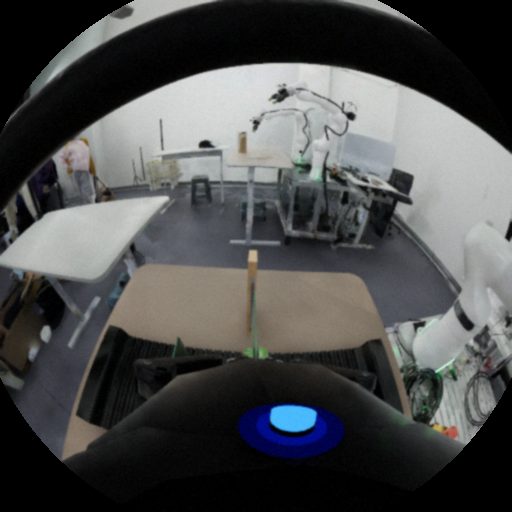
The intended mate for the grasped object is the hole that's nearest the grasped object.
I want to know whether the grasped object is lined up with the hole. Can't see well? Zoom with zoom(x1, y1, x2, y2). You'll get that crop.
zoom(200, 250, 310, 360)
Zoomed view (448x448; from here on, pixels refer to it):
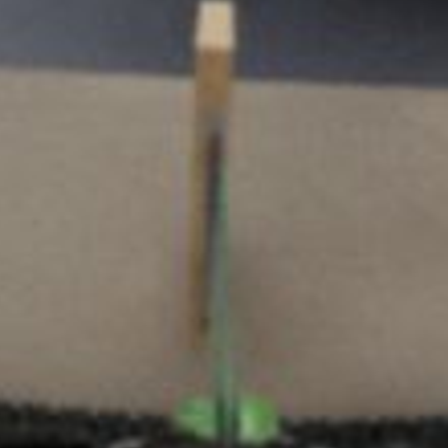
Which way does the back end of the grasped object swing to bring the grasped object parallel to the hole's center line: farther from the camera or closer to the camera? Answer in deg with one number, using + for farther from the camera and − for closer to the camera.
+3.8
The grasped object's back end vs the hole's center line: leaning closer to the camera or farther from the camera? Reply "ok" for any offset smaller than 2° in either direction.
closer
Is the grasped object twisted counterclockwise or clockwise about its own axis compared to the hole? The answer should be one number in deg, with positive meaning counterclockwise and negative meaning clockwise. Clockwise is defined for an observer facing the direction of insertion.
-1.7
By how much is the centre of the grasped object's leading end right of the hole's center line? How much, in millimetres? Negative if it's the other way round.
+2.0
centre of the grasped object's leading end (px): (216, 269)
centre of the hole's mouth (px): (211, 232)
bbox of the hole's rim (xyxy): [202, 133, 221, 316]
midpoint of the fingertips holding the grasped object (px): (223, 445)
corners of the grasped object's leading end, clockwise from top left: (221, 166), (226, 167), (211, 357), (206, 357)
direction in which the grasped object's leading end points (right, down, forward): [-0.01, -0.29, 0.96]
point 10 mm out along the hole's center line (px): (210, 248)
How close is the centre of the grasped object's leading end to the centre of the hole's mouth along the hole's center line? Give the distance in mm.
Unclear at this size: about 2 to 32 mm. A closer look would settle it.
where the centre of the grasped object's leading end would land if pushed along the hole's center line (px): (216, 230)
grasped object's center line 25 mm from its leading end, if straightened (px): (214, 318)
